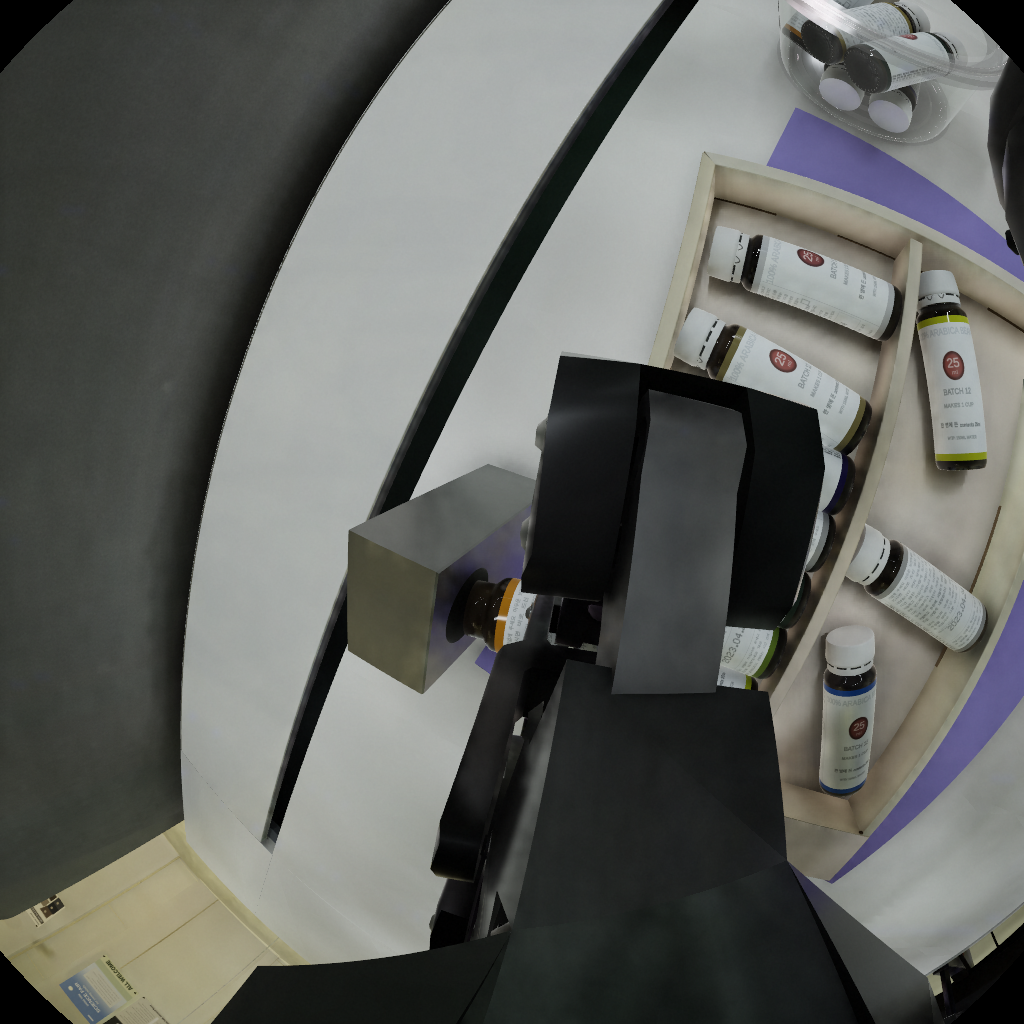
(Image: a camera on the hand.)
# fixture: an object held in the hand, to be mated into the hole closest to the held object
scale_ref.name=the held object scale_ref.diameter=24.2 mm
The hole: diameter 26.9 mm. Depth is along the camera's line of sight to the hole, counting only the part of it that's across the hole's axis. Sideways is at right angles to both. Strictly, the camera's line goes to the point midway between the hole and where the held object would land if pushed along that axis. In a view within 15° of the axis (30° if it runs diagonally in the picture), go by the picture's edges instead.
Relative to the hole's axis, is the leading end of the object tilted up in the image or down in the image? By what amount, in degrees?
11° down
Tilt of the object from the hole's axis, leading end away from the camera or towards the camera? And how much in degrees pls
3° towards
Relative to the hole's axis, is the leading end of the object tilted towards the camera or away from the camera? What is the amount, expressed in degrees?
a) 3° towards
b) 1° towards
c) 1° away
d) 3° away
a
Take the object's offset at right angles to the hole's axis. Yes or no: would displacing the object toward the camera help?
No
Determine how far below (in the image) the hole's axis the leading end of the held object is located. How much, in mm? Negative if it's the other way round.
-0.2
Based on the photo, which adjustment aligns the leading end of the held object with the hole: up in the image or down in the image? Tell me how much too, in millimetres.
0.2 mm down
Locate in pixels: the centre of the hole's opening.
(468, 605)
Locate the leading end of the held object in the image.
(473, 607)
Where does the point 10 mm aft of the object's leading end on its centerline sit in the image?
(503, 614)
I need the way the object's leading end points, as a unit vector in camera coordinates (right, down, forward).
[-0.96, -0.17, 0.22]
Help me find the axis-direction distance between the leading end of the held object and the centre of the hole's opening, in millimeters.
2.8
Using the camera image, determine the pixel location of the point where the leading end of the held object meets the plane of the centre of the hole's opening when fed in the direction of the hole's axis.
(465, 604)
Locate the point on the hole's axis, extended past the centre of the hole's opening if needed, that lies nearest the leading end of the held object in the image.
(475, 609)
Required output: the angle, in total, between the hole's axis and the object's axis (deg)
11
